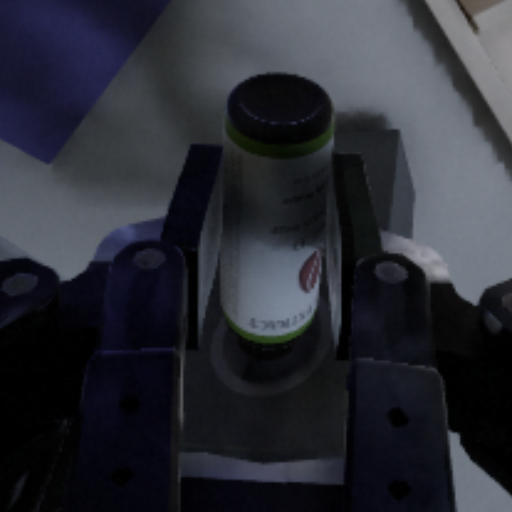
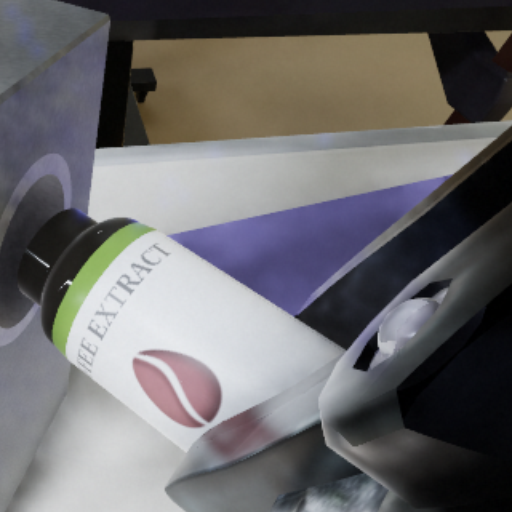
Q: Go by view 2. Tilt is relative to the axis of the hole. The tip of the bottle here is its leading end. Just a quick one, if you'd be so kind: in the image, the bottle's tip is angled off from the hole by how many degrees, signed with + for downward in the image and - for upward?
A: -15°
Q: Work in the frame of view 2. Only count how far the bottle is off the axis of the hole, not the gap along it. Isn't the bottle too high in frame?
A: Yes
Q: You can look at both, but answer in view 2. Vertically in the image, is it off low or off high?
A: High
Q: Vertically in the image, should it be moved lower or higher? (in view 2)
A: Lower
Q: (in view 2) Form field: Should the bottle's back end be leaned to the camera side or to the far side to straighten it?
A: The back end should be leaned 11° to the far side.
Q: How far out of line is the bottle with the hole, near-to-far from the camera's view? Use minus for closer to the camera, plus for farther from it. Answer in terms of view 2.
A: -1.6 mm
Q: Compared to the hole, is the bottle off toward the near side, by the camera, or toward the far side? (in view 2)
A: Toward the near side, 1.6 mm.
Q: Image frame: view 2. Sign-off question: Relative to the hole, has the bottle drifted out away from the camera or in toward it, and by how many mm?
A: In toward the camera, 1.6 mm
